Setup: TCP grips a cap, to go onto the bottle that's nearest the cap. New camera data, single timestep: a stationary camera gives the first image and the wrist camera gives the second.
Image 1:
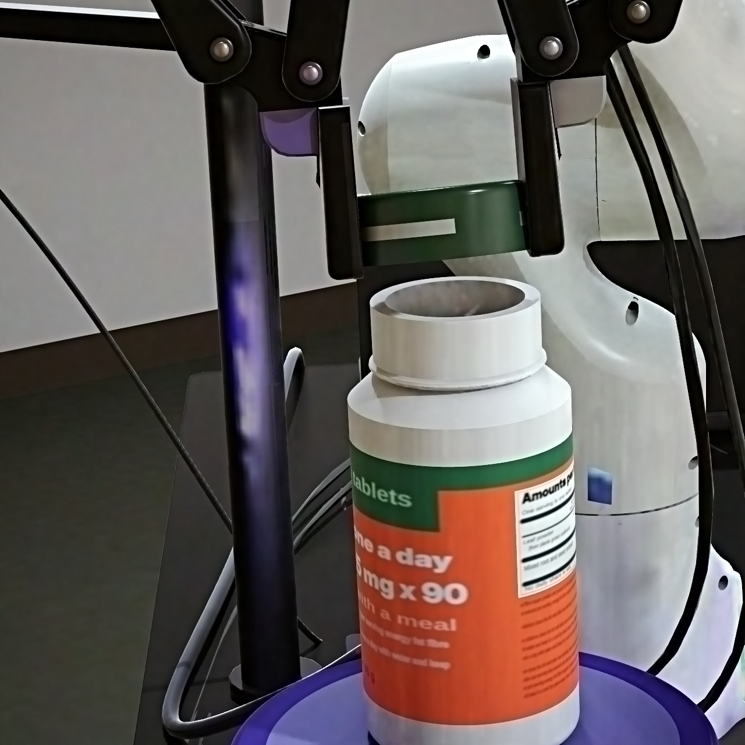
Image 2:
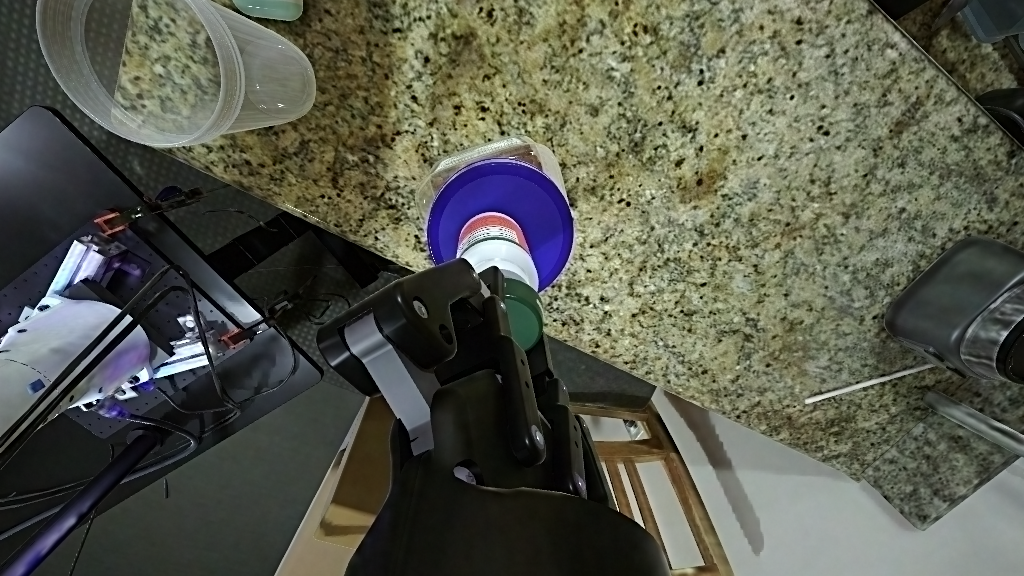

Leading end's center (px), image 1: (445, 257)
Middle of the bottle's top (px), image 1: (454, 298)
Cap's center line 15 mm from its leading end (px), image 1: (438, 188)
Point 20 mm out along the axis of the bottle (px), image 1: (451, 209)
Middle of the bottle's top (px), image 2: (498, 301)
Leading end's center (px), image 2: (506, 309)
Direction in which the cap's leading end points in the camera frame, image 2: [0.09, -0.54, 0.84]
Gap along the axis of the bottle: 10.3 mm
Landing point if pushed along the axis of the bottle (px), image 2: (505, 300)
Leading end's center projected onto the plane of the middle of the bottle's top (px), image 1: (447, 302)

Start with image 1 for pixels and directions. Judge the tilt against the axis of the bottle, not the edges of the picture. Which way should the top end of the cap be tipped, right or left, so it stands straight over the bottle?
It should be tipped right.

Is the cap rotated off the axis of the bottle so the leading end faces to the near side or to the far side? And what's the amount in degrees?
Near side, 13 degrees

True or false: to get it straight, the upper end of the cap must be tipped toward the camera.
True

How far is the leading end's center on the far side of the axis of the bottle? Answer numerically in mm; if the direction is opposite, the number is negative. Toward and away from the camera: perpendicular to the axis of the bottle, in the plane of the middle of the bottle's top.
-3.5

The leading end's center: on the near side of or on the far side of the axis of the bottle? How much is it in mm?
Near side, 3.5 mm

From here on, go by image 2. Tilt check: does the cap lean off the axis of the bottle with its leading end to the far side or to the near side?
Near side

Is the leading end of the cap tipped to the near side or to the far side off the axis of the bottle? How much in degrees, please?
Near side, 8 degrees
